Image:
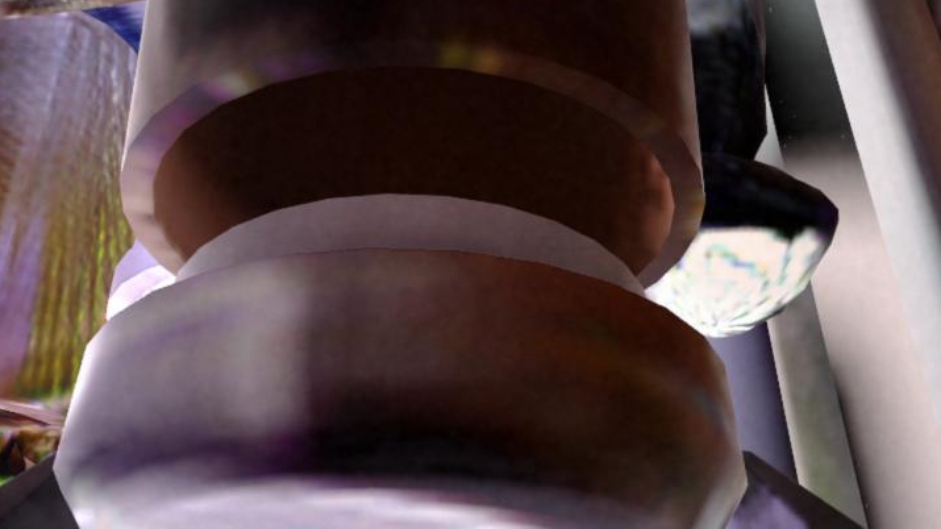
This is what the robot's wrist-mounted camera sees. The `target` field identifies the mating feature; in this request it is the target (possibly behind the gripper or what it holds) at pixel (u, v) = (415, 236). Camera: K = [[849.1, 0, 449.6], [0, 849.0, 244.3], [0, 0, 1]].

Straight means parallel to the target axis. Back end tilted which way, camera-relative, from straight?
Toward the camera.
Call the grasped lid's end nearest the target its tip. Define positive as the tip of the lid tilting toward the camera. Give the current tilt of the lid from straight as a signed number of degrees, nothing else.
-5
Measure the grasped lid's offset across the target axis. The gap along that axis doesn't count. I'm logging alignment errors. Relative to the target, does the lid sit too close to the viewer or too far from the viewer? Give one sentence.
It sits too far from the viewer.
